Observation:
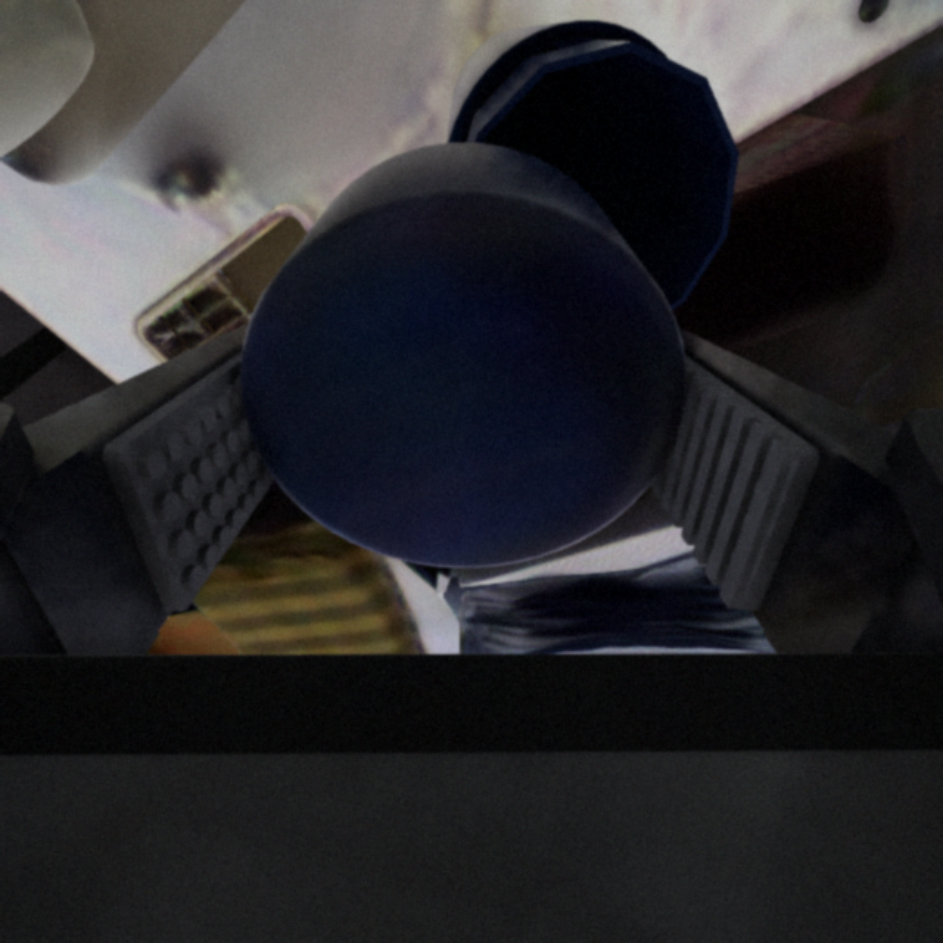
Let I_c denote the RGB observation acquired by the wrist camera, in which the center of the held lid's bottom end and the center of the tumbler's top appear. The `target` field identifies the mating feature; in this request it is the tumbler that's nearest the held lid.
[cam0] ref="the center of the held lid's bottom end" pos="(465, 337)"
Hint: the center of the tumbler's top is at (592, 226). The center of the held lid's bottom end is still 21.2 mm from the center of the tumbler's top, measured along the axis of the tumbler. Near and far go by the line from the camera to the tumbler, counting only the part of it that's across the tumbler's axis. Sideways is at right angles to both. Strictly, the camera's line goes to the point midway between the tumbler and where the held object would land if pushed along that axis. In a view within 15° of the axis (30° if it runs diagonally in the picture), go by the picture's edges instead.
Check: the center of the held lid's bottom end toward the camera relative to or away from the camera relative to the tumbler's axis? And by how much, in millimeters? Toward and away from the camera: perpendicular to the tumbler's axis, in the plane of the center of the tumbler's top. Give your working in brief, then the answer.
Leading end at (465, 337), tumbler at (592, 226)
Gap along the axis ≈ 21.2 mm
Pushed straight on, it lands at (464, 295)
Its miss has a component of 19.0 px away from the camera
Scale that way ≈ 4.47 px/mm
Offset = 19.0 / 4.47 = 4.3 mm
Answer: away, 4.3 mm
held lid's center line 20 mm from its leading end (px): (464, 391)
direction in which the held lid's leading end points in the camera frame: [-0.01, -0.67, 0.74]
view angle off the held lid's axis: 27°
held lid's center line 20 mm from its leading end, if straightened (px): (466, 390)
